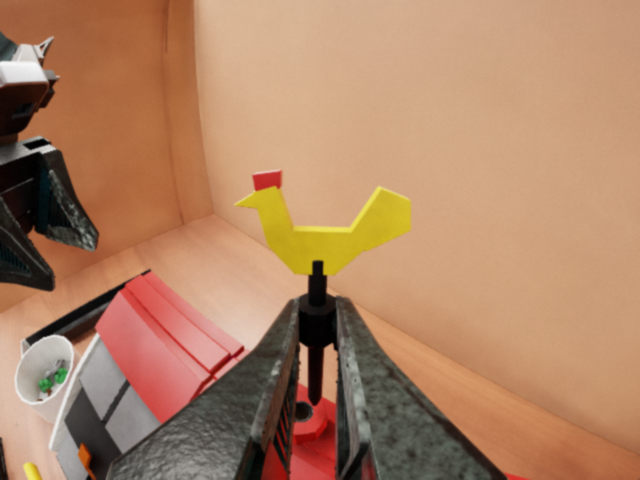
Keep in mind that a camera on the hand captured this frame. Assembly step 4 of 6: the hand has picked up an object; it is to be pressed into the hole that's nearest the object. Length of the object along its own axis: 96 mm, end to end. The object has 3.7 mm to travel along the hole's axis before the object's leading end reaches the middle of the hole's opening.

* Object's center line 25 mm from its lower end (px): (315, 365)
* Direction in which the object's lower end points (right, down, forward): [-0.03, 0.95, 0.32]
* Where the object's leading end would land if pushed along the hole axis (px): (314, 407)
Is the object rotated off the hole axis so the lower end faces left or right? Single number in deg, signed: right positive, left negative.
-2
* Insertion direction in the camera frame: [-0.01, 0.84, 0.54]
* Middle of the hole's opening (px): (300, 411)
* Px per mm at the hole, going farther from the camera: 2.0
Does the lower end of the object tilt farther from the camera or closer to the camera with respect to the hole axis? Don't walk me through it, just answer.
Closer
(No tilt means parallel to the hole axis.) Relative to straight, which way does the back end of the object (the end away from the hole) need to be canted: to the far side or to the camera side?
Camera side
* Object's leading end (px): (314, 404)
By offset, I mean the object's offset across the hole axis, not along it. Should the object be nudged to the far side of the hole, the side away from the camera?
No
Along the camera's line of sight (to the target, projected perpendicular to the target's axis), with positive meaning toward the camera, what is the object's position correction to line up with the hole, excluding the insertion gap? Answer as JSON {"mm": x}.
{"mm": 1.9}
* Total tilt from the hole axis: 14°
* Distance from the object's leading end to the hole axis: 0.64 cm
